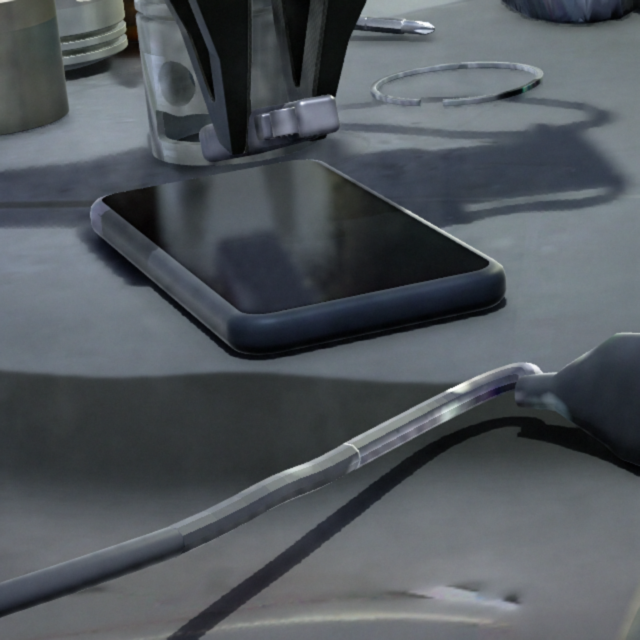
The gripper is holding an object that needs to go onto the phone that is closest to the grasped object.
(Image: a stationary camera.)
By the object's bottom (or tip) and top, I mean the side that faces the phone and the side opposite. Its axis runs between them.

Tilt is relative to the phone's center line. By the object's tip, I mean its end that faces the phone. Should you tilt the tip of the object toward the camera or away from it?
away
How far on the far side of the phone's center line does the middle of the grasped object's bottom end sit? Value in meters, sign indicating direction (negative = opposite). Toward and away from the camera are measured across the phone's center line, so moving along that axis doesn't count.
0.0062
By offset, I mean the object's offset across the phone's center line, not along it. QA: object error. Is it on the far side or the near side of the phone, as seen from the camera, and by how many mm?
Far side, 6.2 mm
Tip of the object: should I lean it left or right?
Left.
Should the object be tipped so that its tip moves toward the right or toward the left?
Its tip should move toward the left.
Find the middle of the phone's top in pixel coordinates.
(281, 228)
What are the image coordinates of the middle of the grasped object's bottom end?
(269, 148)
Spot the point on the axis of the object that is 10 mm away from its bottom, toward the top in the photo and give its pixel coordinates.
(263, 113)
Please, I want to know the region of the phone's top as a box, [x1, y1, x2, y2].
[84, 153, 513, 322]
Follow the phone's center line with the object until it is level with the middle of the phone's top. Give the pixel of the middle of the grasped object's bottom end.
(277, 223)
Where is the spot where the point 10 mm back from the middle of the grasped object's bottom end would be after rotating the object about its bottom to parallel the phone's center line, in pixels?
(266, 114)
